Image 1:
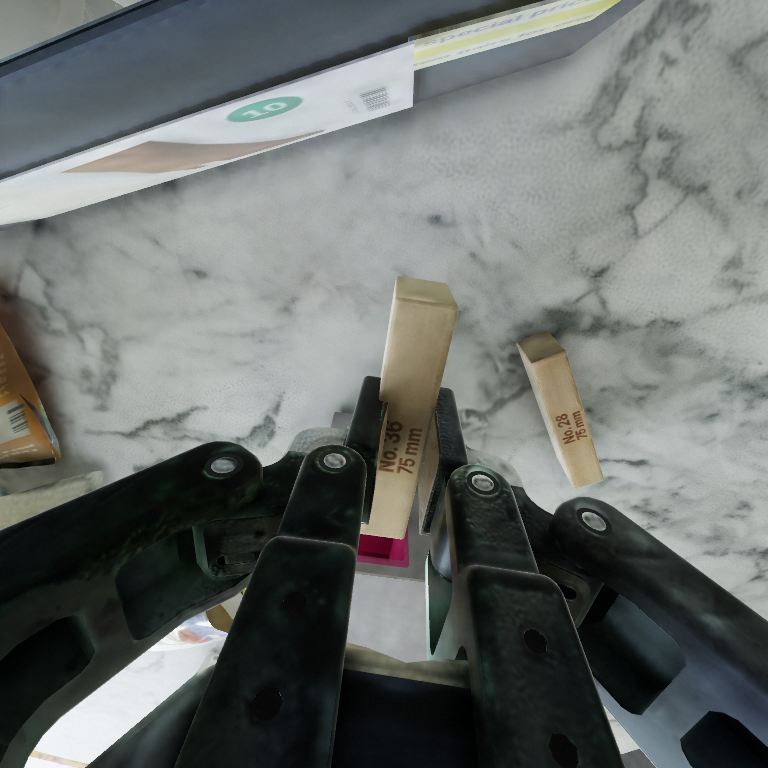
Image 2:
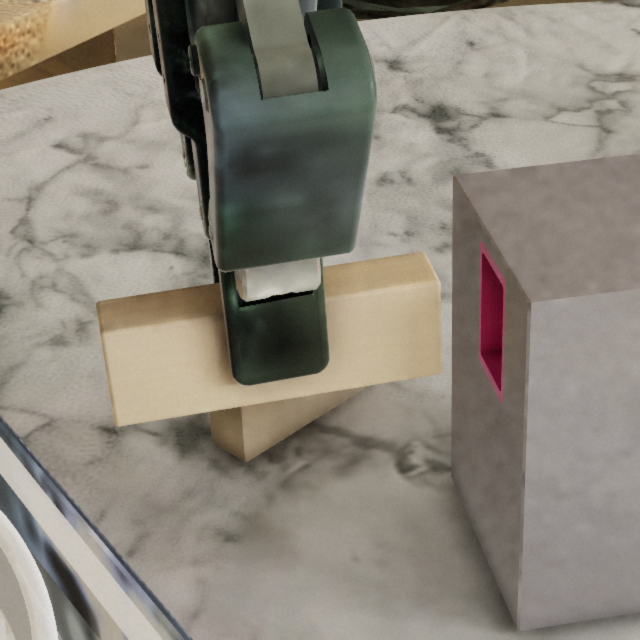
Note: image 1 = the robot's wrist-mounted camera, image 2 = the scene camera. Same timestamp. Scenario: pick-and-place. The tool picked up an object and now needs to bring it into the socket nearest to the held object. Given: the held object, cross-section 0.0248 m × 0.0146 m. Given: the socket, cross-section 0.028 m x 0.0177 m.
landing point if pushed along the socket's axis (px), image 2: [493, 304]
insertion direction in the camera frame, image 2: [0.98, -0.12, 0.14]
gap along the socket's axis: 13.8 mm
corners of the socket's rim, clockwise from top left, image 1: [359, 493], [403, 499], [404, 561], [352, 554]
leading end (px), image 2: [434, 312]
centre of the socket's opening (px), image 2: [491, 321]
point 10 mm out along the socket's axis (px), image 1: [384, 505]
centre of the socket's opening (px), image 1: [380, 524]
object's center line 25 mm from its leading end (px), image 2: [326, 329]
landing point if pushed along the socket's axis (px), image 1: [376, 535]
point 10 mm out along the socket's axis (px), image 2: [449, 327]
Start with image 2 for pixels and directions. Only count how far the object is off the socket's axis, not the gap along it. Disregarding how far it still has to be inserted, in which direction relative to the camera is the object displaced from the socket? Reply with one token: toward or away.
toward
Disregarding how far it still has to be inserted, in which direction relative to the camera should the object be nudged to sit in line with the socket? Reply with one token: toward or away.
away
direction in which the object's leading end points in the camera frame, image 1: [-0.14, 0.88, 0.45]
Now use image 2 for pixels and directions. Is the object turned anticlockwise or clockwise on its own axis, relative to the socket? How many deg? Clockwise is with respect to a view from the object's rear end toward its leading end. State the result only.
1° clockwise
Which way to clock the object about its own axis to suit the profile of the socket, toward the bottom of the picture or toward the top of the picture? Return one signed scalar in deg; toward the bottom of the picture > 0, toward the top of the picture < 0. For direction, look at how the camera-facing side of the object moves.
-1
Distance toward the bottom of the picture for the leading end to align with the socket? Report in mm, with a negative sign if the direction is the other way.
3.8
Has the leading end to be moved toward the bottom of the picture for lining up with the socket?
yes
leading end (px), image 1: [382, 508]
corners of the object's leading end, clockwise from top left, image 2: [424, 249], [441, 280], [443, 375], [427, 341]
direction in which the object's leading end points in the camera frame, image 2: [0.98, -0.15, 0.13]
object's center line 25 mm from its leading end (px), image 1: [393, 448]
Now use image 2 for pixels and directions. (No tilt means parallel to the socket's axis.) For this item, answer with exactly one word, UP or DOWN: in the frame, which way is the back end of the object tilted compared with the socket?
DOWN
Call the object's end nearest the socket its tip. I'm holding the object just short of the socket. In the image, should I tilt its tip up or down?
Down
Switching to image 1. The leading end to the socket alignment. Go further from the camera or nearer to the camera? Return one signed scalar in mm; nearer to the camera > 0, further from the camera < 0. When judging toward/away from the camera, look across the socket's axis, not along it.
-5.3
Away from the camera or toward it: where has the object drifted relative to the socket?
Toward it
